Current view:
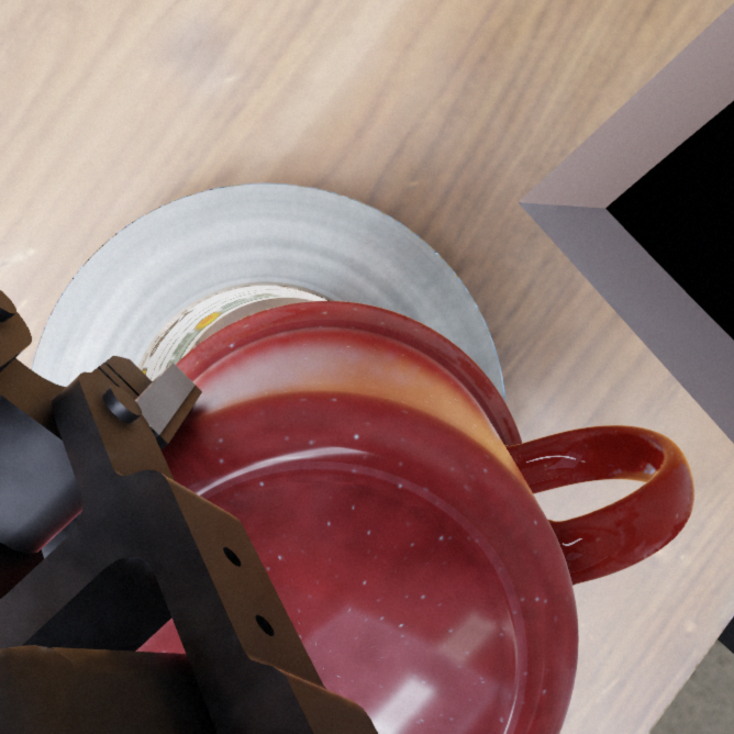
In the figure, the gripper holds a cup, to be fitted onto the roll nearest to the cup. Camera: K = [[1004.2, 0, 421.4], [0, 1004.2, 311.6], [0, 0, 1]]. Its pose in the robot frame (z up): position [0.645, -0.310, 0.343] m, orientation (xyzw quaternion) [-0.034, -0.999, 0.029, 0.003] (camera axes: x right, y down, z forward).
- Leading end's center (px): (327, 502)
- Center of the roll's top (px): (262, 419)
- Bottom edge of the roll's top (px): (260, 664)
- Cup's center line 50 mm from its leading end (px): (322, 590)
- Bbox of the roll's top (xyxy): [24, 183, 497, 658]
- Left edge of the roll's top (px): (21, 419)
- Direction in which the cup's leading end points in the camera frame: [-0.07, -0.12, 0.99]
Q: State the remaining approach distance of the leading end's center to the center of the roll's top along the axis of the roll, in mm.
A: Hard to tell from nearly end-on: probably 51 to 82 mm. A side view would settle it.
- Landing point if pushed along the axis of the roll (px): (348, 472)
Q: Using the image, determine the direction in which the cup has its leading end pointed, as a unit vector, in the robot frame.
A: [0.06, -0.18, -0.98]
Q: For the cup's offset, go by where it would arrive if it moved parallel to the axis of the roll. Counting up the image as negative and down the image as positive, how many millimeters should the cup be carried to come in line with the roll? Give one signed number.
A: -15 mm
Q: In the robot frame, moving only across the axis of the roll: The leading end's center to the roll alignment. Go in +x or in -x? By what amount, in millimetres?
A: +x, 24 mm
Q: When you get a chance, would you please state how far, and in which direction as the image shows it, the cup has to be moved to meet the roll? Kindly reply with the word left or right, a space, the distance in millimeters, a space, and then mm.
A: left 25 mm
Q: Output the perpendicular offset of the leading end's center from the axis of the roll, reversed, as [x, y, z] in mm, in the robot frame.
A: [23.9, -17.1, 0.0]
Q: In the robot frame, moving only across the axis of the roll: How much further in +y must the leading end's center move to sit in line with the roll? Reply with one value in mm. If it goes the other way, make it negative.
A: -17
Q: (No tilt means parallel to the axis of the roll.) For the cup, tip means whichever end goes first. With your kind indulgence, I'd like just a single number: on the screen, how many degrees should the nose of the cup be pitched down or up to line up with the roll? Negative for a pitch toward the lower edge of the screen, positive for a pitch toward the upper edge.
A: -10°
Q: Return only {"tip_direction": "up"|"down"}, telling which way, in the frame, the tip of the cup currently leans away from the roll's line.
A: {"tip_direction": "up"}
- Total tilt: 11 degrees
